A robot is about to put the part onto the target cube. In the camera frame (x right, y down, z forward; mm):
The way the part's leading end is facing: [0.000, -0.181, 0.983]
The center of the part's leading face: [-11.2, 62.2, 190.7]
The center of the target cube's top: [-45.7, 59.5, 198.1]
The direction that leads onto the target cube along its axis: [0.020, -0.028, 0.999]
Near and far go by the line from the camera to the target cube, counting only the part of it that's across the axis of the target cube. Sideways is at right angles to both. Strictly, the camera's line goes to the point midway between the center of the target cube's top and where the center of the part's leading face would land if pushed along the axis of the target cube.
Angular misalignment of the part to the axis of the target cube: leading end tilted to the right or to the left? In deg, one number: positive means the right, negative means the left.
-5
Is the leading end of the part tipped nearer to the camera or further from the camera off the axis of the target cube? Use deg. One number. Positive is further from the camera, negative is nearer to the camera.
-7
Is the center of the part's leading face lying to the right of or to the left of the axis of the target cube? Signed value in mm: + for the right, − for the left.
32.2
